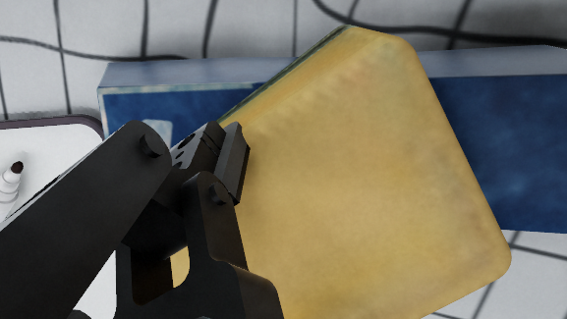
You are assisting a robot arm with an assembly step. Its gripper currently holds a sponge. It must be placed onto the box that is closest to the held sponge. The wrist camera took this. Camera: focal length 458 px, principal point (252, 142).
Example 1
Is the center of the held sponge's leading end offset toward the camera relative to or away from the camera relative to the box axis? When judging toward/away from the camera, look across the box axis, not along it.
Away
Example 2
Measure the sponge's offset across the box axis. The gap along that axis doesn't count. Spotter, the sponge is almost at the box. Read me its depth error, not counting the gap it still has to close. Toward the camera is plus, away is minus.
-16.0 mm
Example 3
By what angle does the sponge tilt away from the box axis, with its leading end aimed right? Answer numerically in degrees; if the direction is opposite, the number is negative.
-1
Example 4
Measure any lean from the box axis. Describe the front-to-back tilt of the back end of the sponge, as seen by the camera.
Leaning toward the camera
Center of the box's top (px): (334, 154)
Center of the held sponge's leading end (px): (285, 194)
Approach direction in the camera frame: [0.24, -0.41, 0.88]
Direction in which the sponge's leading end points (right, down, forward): [0.20, -0.32, 0.93]
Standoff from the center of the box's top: 8.8 mm
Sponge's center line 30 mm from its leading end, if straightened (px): (268, 245)
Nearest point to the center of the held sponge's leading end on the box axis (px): (332, 166)
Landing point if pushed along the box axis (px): (289, 182)
